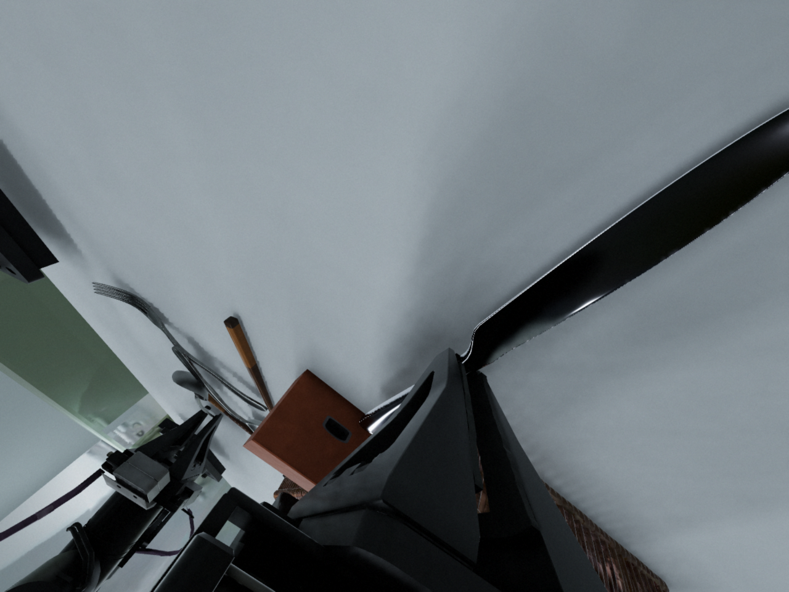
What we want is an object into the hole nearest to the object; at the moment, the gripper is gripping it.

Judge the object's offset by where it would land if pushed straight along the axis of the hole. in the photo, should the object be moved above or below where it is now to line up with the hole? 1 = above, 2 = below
1
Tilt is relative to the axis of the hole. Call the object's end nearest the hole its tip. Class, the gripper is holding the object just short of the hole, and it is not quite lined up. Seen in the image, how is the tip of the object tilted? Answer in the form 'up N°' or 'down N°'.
down 7°
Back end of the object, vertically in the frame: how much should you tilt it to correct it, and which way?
7°, down
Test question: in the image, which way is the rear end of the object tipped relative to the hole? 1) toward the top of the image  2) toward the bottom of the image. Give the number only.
1
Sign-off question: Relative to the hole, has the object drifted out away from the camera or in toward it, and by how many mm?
Out away from the camera, 6.6 mm
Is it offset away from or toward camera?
Away
